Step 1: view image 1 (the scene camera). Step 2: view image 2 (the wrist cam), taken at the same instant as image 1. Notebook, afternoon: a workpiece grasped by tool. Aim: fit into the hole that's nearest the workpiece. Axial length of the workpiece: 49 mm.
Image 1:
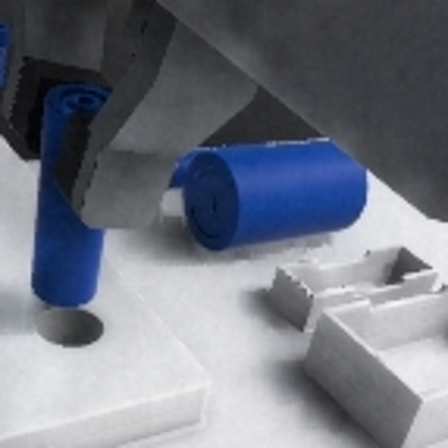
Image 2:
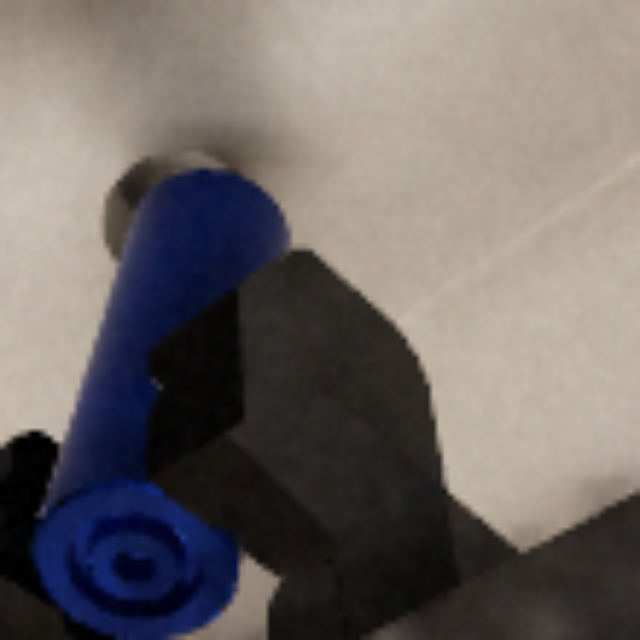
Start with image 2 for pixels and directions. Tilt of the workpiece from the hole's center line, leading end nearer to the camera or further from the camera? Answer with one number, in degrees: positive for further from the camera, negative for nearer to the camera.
-3
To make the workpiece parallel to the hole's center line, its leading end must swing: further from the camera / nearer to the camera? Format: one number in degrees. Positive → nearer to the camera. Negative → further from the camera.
-3
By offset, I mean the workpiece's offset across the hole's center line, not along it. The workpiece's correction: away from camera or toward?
Away from the camera.
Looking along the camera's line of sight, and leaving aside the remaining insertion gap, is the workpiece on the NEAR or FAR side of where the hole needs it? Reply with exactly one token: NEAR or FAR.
NEAR
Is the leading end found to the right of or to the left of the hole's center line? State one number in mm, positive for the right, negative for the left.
3.1
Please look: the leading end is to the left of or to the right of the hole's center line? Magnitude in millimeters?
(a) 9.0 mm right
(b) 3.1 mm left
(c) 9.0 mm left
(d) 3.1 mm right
d
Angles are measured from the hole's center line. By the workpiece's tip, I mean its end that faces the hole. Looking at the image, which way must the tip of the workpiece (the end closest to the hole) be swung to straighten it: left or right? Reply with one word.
left
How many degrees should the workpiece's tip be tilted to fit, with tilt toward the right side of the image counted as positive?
-5°
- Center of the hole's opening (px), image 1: [69, 326]
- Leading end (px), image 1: [63, 287]
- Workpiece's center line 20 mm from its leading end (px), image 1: [71, 219]
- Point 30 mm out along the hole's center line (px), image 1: [79, 218]
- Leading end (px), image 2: [211, 237]
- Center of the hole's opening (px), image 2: [181, 225]
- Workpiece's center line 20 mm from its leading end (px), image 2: [184, 350]
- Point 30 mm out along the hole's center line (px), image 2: [166, 381]
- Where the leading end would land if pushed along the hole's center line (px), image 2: [213, 198]
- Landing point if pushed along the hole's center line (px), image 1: [61, 315]
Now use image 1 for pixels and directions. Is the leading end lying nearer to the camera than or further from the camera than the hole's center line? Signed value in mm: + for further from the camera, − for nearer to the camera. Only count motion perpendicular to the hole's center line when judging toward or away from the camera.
4.0
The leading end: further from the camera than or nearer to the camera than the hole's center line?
Further
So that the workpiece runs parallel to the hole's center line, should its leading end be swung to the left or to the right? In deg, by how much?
1° right
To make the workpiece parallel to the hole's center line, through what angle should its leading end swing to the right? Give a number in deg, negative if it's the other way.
1
